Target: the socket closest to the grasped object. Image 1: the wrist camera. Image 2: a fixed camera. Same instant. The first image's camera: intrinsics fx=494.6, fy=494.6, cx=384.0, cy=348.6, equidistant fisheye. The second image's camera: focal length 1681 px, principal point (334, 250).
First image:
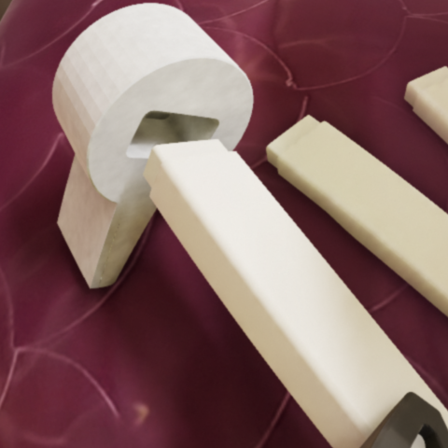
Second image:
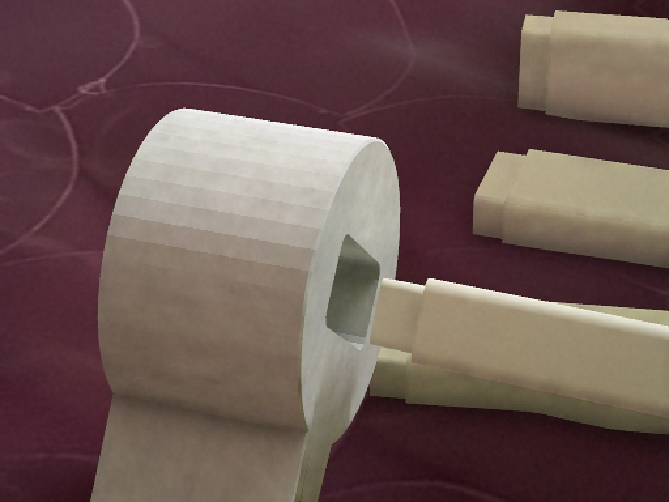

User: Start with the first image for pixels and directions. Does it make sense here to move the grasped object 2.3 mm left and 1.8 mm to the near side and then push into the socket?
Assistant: Not yet. That move goes the wrong way. Twist the grasped object 9° clockwise, as seen from its back end. Shift the grasped object 2.3 mm right and 1.8 mm to the near side. Then slide it straight in.
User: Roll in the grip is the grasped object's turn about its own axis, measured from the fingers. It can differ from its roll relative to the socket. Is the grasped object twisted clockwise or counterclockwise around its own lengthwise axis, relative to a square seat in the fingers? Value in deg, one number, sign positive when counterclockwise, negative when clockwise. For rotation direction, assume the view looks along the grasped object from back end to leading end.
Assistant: 9
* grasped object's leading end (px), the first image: (181, 157)
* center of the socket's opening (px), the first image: (174, 137)
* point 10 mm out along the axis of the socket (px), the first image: (184, 151)
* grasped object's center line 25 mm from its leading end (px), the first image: (211, 196)
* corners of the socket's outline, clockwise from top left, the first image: (146, 109), (222, 119), (197, 160), (123, 157)
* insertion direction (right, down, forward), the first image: [-0.62, -0.77, 0.13]
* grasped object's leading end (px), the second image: (390, 312)
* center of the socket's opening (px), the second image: (354, 293)
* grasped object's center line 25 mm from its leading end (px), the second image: (488, 333)
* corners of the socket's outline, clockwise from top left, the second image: (344, 230), (381, 266), (362, 352), (323, 324)
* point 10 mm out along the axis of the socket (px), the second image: (392, 301)
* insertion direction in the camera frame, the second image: [-0.94, -0.17, 0.28]
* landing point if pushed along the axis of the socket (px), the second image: (351, 305)
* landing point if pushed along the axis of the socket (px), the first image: (171, 142)
